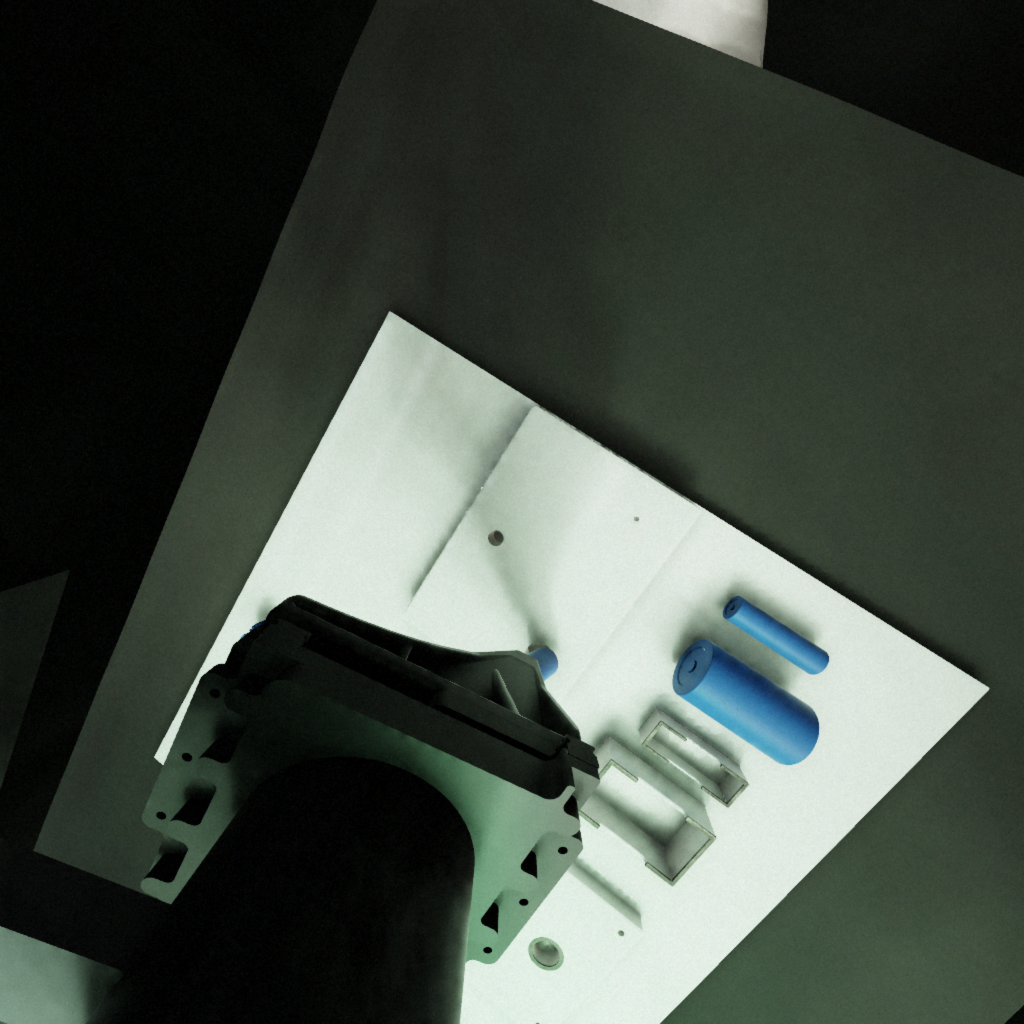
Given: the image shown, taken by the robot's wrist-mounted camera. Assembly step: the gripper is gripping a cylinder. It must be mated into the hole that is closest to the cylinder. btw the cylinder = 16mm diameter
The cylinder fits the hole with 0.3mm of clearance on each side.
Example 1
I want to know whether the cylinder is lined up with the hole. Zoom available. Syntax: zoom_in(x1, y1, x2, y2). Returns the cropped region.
zoom_in(490, 610, 590, 710)
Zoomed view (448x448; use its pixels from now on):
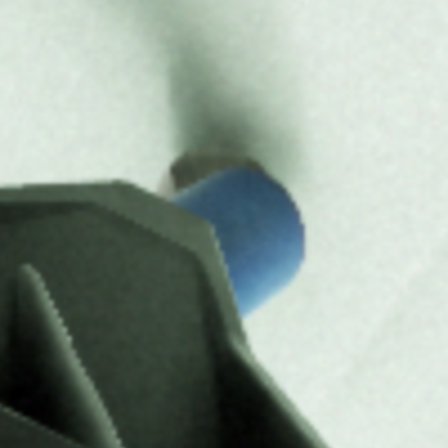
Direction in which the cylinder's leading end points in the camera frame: [0.49, 0.08, 0.87]
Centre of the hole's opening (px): (217, 211)
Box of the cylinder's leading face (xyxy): [191, 165, 307, 297]
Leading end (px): (248, 231)
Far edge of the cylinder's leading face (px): (231, 290)
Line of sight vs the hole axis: 26 deg
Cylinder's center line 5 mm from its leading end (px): (231, 241)
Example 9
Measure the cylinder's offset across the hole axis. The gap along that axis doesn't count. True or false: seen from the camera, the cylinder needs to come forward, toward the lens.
False
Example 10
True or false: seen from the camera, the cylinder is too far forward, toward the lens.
True
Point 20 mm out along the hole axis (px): (196, 286)
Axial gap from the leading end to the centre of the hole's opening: 5.2 mm
